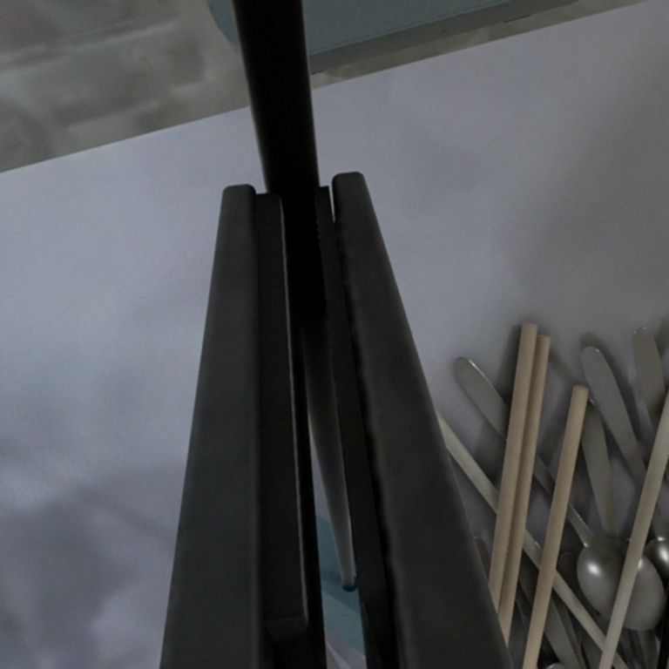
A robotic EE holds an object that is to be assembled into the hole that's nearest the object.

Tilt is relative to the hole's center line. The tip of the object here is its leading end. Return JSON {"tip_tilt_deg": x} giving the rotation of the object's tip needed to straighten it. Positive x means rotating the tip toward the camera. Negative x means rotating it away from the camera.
{"tip_tilt_deg": 13}
